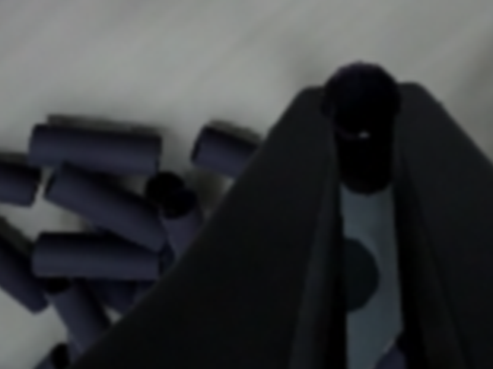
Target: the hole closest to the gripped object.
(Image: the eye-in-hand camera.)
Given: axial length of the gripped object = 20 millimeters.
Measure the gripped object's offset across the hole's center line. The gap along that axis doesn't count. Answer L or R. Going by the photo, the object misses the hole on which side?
R

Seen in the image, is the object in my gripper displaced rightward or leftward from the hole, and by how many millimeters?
Rightward, 2.9 mm

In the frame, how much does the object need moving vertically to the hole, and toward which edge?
8.5 mm, toward the bottom edge

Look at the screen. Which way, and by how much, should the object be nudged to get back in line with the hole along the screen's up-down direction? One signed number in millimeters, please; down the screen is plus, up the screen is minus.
+8.5 mm

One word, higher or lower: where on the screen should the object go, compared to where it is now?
lower
